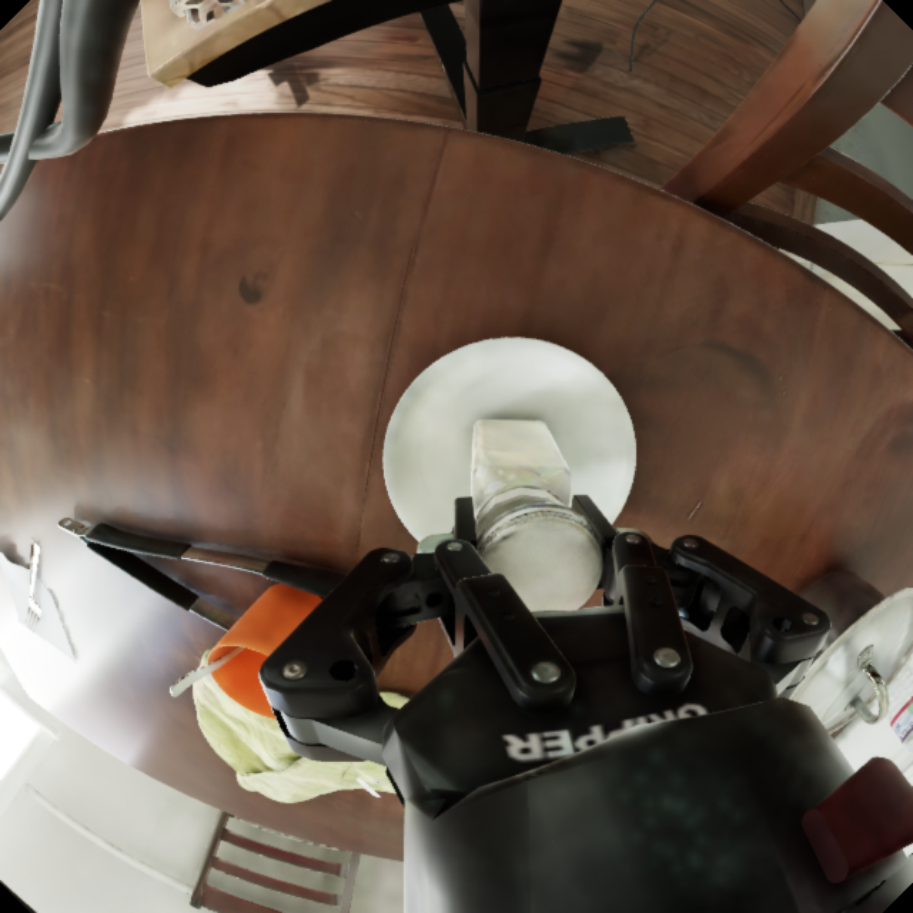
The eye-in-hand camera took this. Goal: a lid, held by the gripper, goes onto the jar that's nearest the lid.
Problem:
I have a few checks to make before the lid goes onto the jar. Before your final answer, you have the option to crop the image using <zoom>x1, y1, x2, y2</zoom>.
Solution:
<zoom>450, 470, 650, 670</zoom>
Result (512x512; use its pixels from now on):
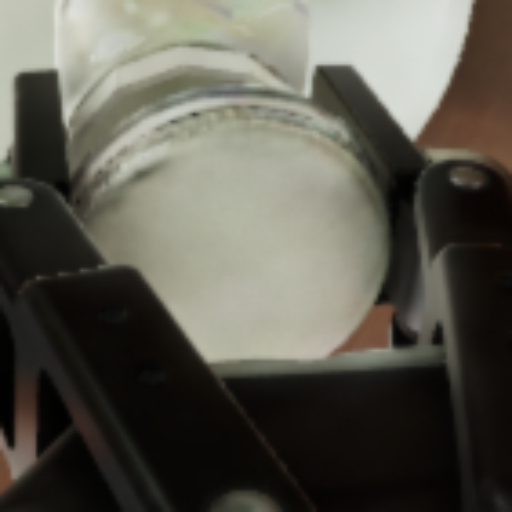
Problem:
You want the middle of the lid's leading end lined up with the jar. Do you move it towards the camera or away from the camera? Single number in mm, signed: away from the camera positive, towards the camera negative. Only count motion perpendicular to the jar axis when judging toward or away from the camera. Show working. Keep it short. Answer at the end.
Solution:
Leading end at (220, 231), jar at (191, 181)
Gap along the axis ≈ 17.4 mm
Pushed straight on, it lands at (207, 166)
Its miss has a component of 12.0 px towards the camera
Scale that way ≈ 5.72 px/mm
Offset = 12.0 / 5.72 = 2.1 mm
Answer: 2.1
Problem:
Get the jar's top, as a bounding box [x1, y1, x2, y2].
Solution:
[63, 65, 316, 284]
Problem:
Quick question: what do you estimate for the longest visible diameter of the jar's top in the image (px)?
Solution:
255
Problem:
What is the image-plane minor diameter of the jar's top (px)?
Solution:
215
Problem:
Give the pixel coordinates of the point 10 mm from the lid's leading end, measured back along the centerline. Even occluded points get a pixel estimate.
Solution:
(233, 273)
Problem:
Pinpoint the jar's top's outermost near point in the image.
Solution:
(169, 68)
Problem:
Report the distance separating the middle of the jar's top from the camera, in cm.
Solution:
16.4 cm
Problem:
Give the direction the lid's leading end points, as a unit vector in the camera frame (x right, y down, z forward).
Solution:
[0.00, -0.32, 0.95]
